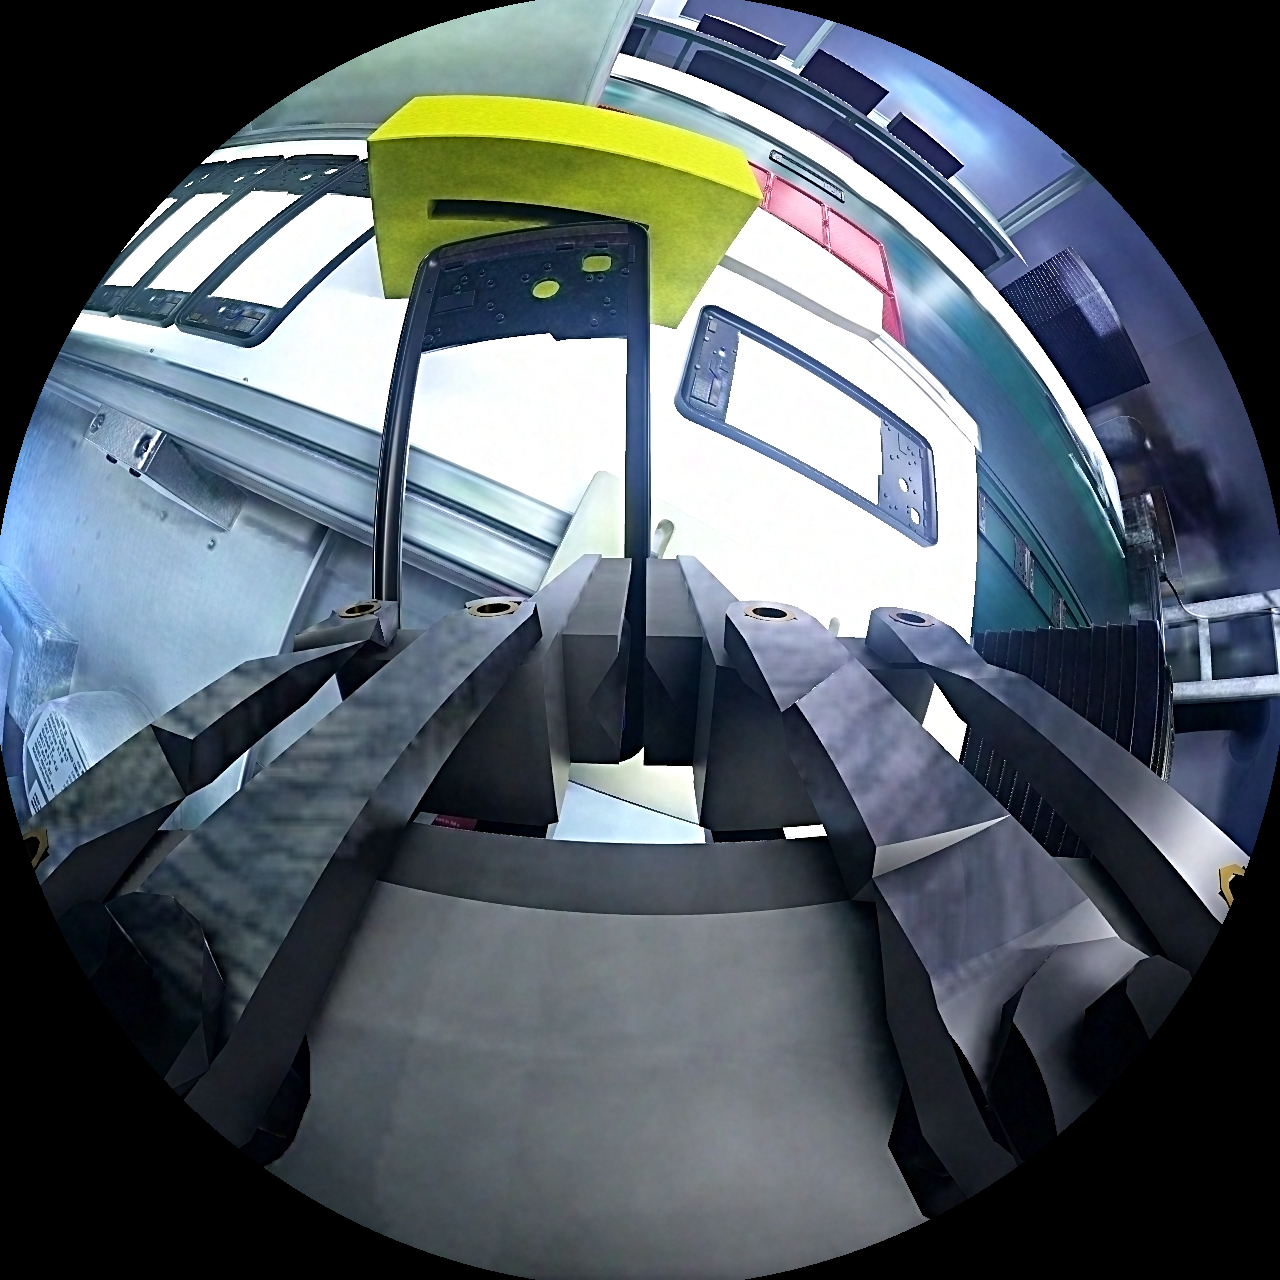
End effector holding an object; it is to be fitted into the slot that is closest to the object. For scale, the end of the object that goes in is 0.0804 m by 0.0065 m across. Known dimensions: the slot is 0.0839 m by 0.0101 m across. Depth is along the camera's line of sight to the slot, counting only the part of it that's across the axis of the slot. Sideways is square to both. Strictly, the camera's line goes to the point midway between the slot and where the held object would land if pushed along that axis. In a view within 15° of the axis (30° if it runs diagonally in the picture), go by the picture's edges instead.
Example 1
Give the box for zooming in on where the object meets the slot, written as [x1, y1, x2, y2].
[180, 80, 820, 720]
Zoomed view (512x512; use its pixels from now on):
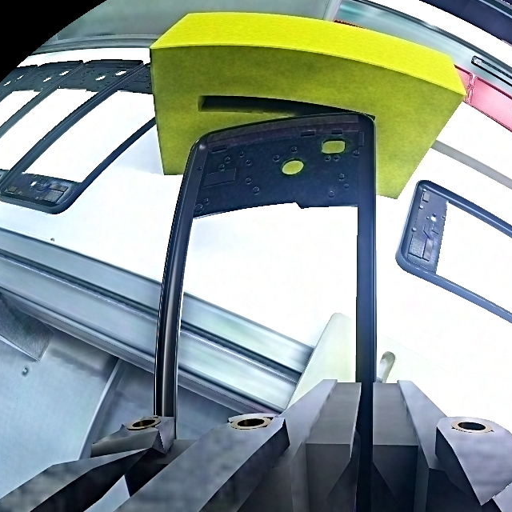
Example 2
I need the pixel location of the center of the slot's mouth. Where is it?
(285, 108)
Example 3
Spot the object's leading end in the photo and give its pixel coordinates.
(281, 122)
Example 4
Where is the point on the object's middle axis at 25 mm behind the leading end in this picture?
(274, 160)
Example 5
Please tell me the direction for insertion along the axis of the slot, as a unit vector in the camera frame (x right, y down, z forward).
[-0.01, -1.00, 0.09]
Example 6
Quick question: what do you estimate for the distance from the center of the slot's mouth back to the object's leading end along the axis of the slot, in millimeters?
17
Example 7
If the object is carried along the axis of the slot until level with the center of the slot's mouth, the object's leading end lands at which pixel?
(286, 105)
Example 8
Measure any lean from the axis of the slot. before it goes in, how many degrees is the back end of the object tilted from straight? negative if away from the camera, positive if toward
-10°
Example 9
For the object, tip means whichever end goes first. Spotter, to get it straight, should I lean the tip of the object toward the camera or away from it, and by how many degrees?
Away from the camera, 10°
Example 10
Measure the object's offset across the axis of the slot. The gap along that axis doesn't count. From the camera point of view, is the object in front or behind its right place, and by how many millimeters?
In front, 2 mm
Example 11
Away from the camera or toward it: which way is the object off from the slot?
toward
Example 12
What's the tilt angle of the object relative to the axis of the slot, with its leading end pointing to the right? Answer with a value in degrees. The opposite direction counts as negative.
-3
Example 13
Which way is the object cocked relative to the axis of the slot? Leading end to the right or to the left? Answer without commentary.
Left
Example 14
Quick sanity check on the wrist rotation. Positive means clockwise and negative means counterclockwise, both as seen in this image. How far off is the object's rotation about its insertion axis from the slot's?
-19°
